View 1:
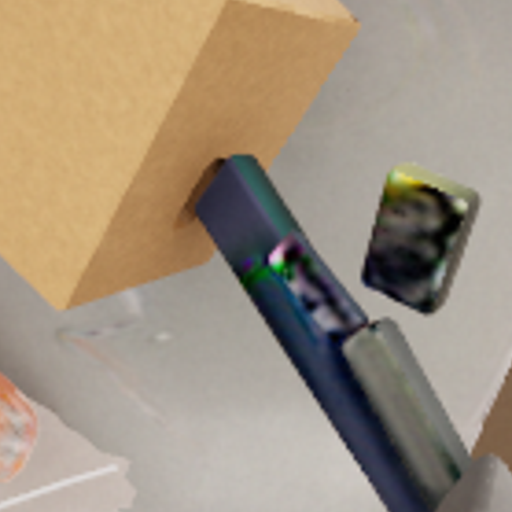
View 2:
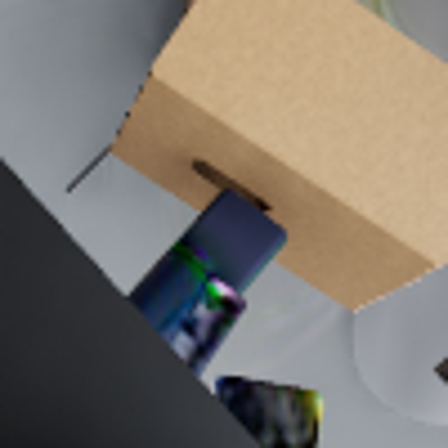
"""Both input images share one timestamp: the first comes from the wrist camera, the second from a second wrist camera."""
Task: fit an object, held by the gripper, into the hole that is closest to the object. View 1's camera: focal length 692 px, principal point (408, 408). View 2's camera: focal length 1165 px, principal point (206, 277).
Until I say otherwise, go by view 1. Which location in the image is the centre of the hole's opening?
(201, 193)
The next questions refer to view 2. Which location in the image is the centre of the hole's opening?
(231, 187)
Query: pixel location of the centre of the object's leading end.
(257, 213)
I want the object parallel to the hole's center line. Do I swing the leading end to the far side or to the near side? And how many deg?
Near side, 10.2°
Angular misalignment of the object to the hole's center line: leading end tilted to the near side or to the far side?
Far side
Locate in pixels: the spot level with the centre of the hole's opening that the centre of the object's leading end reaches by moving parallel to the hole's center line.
(264, 202)
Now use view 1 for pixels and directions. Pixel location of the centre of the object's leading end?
(220, 178)
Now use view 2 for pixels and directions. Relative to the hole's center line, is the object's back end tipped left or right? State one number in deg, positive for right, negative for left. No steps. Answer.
-9.2
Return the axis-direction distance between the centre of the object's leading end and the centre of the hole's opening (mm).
2 mm
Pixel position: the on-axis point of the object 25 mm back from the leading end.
(168, 313)
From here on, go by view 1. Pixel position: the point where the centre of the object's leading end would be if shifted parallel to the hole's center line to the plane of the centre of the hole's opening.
(209, 167)
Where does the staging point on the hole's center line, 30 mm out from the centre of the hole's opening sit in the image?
(330, 319)
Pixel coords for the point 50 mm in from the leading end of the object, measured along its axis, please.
(387, 443)
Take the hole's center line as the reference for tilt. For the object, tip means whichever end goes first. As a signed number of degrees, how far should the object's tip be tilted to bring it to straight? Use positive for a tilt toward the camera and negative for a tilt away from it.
+3.2°
